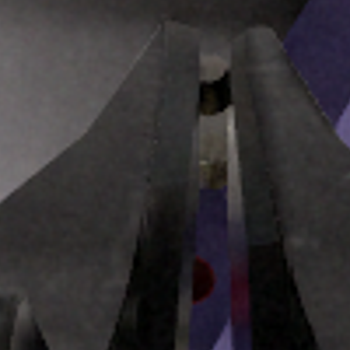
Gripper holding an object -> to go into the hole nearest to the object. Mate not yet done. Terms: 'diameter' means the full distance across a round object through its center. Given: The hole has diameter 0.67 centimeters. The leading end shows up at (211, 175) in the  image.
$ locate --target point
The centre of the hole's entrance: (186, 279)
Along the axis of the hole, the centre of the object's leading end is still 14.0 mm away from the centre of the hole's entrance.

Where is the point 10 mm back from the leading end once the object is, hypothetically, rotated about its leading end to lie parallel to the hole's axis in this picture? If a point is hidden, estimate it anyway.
(209, 122)
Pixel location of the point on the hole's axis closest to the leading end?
(182, 211)
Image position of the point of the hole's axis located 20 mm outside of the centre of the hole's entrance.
(180, 179)
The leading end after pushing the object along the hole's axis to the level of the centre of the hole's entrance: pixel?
(214, 244)
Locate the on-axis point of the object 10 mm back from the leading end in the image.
(209, 122)
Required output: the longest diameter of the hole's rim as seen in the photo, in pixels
52
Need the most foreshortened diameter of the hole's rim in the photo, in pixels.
45
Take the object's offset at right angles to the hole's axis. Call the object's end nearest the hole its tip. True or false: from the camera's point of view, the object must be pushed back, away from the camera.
False
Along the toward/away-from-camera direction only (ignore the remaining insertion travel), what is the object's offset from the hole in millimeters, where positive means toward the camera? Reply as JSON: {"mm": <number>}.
{"mm": -5}
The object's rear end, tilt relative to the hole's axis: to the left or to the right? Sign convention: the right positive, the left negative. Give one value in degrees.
0
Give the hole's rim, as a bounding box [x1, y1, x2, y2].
[161, 257, 212, 302]
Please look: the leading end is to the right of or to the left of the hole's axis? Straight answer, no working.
Right
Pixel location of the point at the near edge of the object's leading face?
(212, 192)
